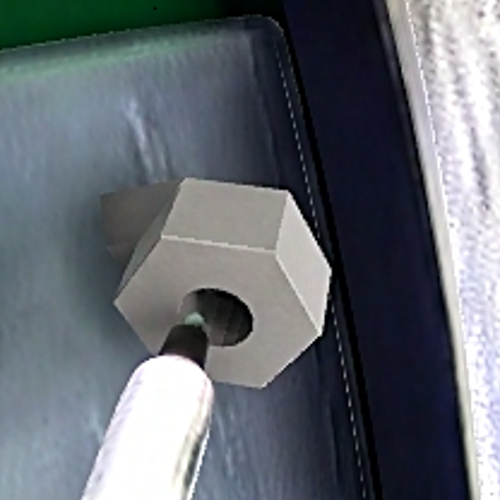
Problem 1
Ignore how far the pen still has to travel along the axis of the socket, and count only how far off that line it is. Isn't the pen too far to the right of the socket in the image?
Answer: No

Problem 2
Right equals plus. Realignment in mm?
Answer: 4 mm

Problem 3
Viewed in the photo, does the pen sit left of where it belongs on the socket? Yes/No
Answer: Yes
